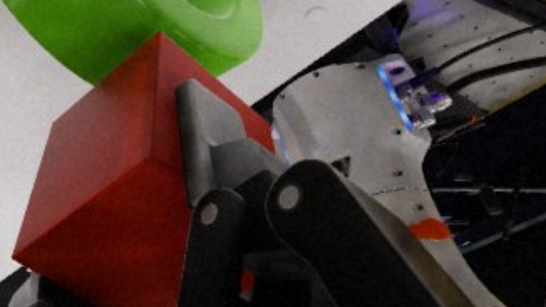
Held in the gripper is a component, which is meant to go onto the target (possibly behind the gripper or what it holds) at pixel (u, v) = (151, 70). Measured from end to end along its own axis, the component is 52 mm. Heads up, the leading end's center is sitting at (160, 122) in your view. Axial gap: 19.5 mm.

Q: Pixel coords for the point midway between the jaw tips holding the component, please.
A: (140, 145)
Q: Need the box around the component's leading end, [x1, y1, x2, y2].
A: [51, 29, 270, 198]
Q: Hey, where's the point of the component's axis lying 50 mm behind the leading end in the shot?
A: (155, 256)
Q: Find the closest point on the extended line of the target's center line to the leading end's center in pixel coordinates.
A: (160, 119)
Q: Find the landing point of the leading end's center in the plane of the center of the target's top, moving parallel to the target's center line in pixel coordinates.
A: (152, 73)
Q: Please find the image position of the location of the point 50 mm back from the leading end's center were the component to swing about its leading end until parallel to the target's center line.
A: (190, 284)
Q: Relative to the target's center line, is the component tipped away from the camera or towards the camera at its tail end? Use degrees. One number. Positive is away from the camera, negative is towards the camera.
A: -21
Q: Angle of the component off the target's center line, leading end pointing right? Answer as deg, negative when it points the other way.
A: 8
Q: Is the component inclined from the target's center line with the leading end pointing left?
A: No
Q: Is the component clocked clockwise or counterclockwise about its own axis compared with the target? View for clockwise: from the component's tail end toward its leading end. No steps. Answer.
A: Counterclockwise
